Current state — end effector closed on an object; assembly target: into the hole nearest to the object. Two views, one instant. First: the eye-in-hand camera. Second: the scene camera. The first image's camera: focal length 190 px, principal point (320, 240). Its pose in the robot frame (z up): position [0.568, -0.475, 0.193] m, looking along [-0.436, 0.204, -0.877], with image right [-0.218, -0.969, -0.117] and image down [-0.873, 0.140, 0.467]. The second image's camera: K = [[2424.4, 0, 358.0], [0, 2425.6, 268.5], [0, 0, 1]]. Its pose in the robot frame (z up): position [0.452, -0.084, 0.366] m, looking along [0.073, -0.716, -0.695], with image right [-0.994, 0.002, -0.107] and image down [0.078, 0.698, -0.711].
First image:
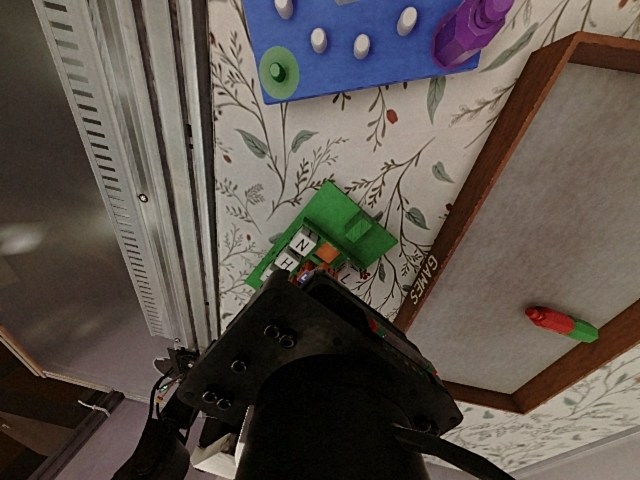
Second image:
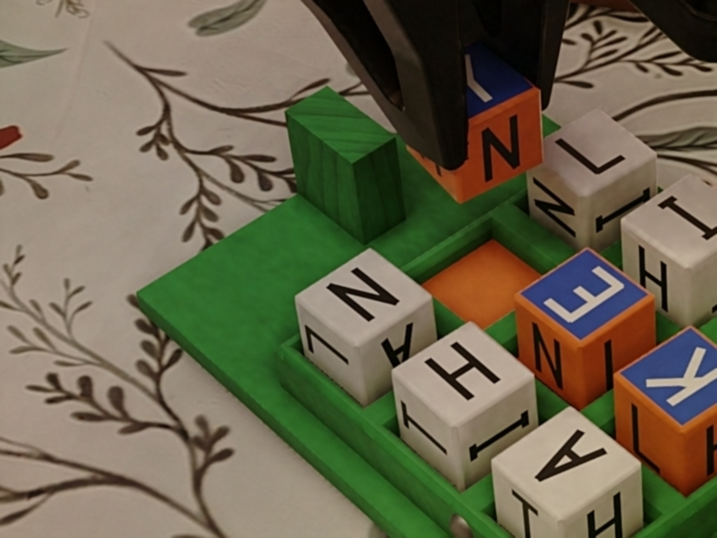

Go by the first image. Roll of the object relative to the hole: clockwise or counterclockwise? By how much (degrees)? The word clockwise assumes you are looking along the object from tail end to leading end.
Clockwise, 7°

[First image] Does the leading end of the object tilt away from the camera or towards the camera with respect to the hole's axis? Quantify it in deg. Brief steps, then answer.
Leading end at (324, 273)
10 mm back along its center line: (322, 280)
If it were straight, that would be at (323, 280)
The difference has a component of 0.2 px away from the camera
At about 0.87 px/mm, that's 0.2 / 0.87 = 0.2 mm
Its tail end leans asin(0.2 / 10) = 1° that way, so its leading end points towards the camera
Answer: Towards, 1°

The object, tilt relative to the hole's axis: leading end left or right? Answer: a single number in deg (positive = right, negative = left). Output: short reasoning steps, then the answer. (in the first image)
Leading end at (324, 273)
10 mm back along its center line: (322, 280)
If it were straight, that would be at (323, 280)
The difference has a component of 0.3 px left
At about 1.12 px/mm, that's 0.3 / 1.12 = 0.3 mm
Its tail end leans asin(0.3 / 10) = 2° that way, so its leading end points right
Answer: 2
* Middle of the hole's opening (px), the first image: (327, 254)
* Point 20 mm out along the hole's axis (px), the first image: (325, 265)
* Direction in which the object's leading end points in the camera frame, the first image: [0.15, -0.49, 0.86]
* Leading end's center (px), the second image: (475, 157)
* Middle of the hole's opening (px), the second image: (485, 273)
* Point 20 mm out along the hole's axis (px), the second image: (478, 201)
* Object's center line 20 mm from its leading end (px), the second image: (469, 80)
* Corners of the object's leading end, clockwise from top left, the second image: (404, 149), (489, 108), (546, 164), (459, 208)
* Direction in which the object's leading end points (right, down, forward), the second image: [0.09, 0.69, 0.72]
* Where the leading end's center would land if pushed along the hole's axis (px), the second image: (486, 273)
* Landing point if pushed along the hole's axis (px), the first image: (327, 255)
